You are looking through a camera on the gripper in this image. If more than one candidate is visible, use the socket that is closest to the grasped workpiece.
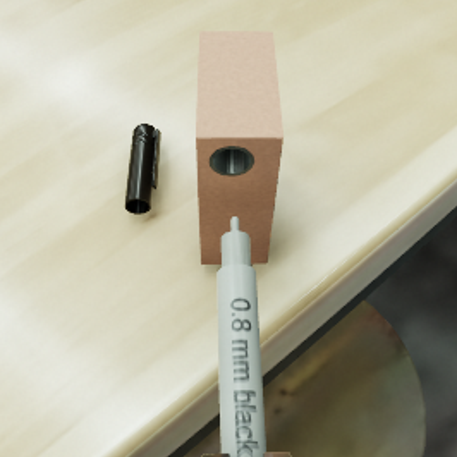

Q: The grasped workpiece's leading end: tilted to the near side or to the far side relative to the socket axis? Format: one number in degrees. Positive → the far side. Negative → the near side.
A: 0
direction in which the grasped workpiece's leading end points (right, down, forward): [-0.07, -0.88, 0.47]
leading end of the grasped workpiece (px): (234, 217)
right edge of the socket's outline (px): (250, 160)
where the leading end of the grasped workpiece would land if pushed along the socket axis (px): (233, 157)
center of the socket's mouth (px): (231, 161)
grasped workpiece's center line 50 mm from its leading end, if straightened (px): (240, 366)
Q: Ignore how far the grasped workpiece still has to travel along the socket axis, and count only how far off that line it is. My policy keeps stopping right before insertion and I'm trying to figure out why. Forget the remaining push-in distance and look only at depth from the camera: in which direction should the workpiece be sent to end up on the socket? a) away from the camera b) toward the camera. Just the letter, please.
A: a
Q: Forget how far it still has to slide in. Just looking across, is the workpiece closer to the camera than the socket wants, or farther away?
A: closer
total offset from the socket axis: 2.1 mm
